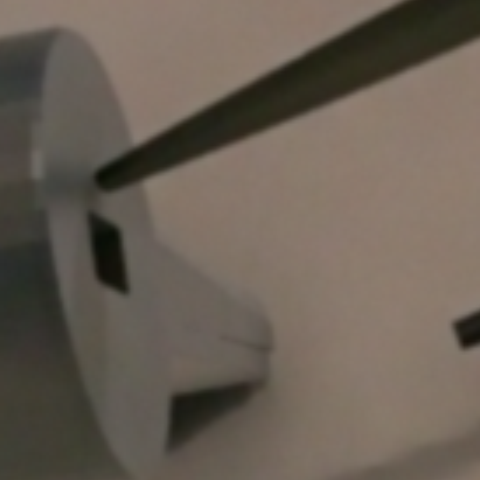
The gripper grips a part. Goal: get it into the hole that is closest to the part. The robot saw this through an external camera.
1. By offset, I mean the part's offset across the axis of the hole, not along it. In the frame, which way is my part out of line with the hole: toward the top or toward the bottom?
top

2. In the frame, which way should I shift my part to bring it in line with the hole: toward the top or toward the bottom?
bottom

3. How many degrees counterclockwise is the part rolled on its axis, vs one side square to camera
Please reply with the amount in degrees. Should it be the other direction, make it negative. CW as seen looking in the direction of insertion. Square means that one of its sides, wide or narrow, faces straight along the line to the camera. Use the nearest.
-27

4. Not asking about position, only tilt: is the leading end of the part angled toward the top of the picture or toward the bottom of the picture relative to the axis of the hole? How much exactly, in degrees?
down, 15 degrees

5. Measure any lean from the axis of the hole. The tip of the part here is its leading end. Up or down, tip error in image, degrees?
Down 15°

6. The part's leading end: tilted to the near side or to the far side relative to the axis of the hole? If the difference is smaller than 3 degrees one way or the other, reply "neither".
neither

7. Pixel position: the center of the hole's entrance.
(108, 253)

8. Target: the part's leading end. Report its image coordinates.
(98, 183)

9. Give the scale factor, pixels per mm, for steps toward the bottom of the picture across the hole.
15.2

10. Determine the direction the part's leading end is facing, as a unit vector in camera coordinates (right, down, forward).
[-0.90, 0.43, 0.11]

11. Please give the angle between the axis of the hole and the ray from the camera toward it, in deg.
77 degrees

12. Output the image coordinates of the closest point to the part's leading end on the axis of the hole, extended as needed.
(112, 252)

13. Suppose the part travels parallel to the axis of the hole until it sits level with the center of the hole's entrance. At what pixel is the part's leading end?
(94, 184)
